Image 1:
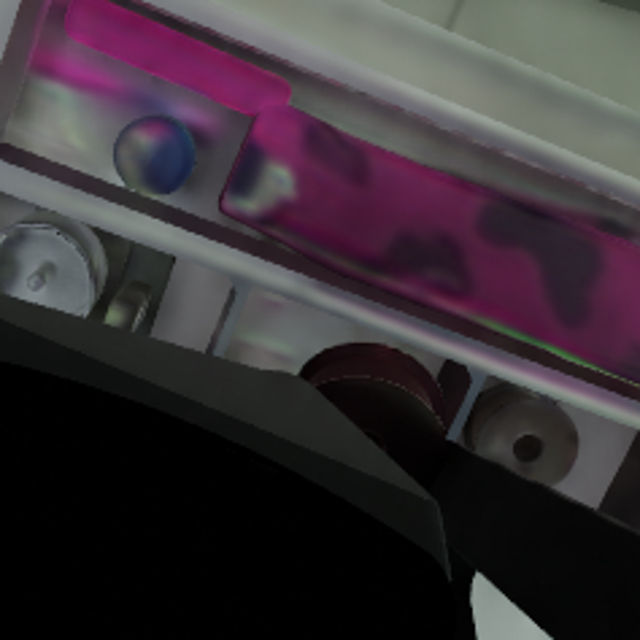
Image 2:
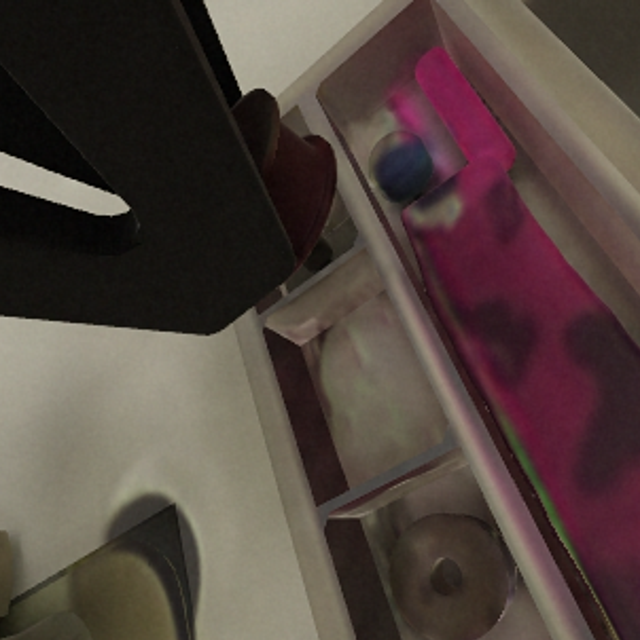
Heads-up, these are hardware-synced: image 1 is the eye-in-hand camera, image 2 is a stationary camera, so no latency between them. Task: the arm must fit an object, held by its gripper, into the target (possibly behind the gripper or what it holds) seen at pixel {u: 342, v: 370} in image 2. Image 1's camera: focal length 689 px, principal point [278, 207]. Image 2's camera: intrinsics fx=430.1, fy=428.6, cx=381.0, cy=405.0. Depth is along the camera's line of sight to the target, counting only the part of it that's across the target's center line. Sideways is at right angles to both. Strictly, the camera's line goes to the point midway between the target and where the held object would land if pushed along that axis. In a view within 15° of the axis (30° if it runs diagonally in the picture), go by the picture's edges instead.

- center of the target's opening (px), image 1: [336, 399]
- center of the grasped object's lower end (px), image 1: [366, 407]
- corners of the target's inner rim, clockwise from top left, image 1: [252, 284], [478, 369], [414, 506], [193, 429]
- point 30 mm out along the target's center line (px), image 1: [362, 496]
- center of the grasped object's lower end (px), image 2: [283, 217]
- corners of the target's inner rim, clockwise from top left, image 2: [259, 322], [365, 246], [455, 435], [316, 508]
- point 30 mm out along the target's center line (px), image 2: [225, 302]
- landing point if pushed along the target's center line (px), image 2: [387, 315]
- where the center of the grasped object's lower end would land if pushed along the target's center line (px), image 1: [337, 328]
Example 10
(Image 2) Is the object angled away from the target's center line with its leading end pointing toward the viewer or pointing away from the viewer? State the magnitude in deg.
13° toward
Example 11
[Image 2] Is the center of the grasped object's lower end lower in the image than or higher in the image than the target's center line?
higher
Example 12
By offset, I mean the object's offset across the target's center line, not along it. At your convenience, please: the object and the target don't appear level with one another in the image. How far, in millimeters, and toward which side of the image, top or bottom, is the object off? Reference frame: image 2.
Toward the top, 14 mm
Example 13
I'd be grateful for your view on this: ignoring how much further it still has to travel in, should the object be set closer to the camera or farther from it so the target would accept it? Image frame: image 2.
farther
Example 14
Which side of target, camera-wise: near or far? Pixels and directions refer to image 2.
Near.
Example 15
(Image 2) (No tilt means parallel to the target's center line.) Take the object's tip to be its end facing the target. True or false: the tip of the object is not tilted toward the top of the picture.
False
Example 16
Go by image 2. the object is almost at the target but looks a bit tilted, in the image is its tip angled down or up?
its tip is angled up.
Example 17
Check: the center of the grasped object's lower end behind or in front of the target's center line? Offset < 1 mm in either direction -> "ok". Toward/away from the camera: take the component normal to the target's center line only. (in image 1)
in front
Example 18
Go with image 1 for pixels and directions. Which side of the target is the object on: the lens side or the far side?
the lens side
